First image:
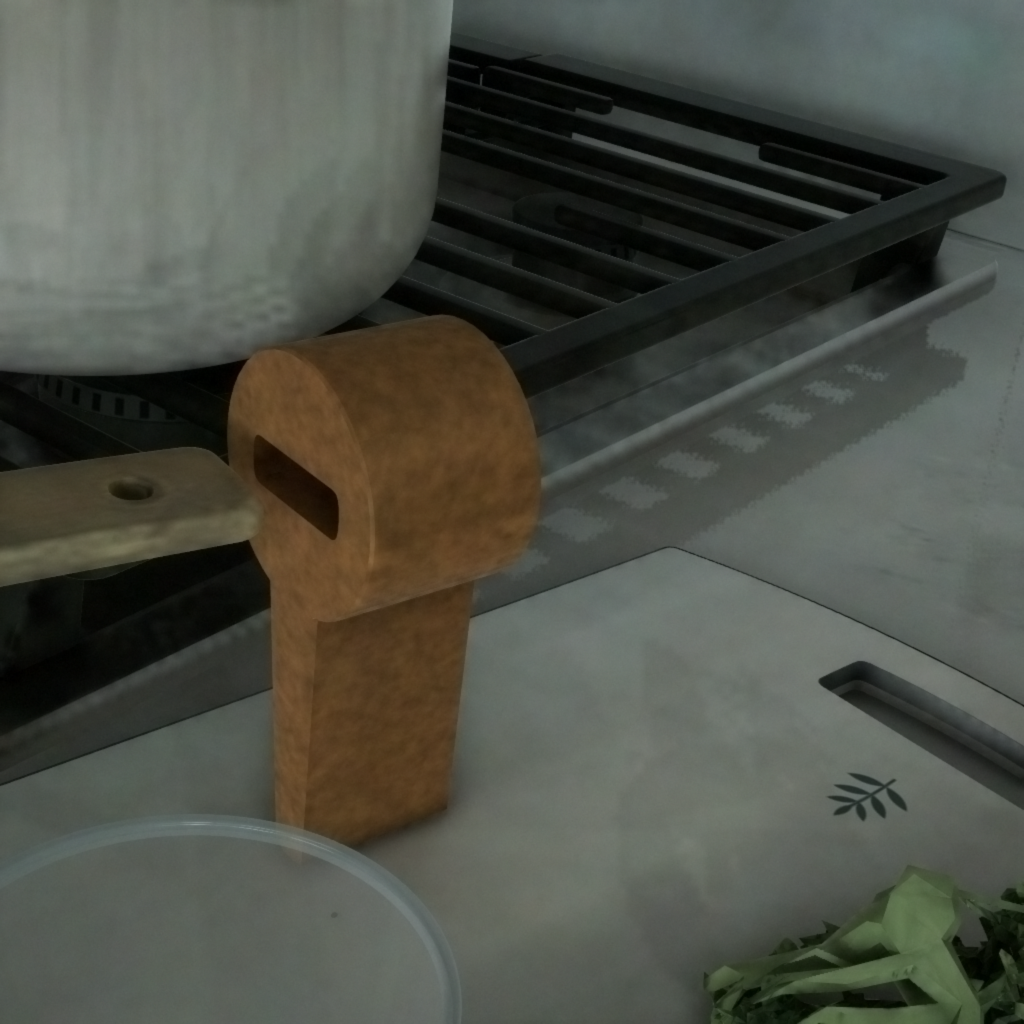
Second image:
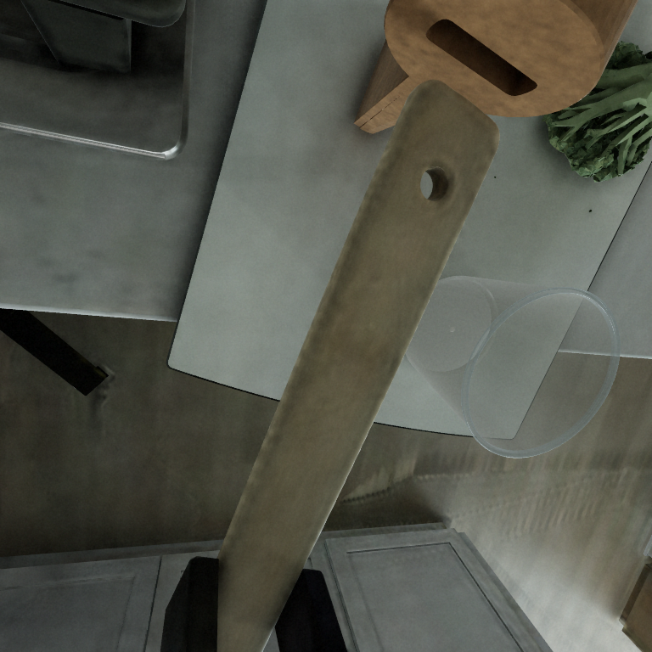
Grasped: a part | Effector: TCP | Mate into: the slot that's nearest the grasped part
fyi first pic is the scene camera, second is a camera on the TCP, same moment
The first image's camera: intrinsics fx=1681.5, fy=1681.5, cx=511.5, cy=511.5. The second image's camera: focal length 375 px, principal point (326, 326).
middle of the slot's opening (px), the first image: (294, 486)
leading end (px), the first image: (240, 488)
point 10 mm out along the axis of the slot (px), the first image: (244, 498)
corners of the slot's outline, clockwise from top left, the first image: (253, 430), (339, 495), (337, 545), (253, 478)
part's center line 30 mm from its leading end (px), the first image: (73, 516)
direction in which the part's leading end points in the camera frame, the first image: [0.81, -0.16, 0.56]
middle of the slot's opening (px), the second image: (481, 61)
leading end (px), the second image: (463, 102)
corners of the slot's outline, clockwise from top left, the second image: (421, 35), (443, 15), (541, 87), (512, 98)
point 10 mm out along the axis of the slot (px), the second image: (463, 104)
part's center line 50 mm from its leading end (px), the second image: (376, 300)
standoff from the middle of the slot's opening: 10.2 mm
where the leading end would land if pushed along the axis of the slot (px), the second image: (483, 56)
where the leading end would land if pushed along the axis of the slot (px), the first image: (292, 476)
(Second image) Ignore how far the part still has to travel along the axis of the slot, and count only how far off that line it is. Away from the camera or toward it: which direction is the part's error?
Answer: Toward the camera.
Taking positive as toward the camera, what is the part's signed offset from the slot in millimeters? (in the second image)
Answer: +1.8 mm
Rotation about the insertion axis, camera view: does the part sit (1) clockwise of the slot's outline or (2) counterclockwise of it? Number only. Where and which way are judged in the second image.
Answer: 1
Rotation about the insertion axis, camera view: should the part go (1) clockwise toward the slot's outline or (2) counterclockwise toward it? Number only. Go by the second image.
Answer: 2
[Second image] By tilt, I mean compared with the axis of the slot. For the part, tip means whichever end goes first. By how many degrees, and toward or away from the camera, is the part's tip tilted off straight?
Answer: 4 degrees, away from the camera.
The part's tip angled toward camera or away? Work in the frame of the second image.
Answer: away
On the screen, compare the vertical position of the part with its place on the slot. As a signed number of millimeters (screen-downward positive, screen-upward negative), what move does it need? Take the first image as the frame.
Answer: +1.8 mm
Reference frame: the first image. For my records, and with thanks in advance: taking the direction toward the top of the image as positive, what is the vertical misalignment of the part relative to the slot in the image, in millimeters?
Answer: +1.8 mm
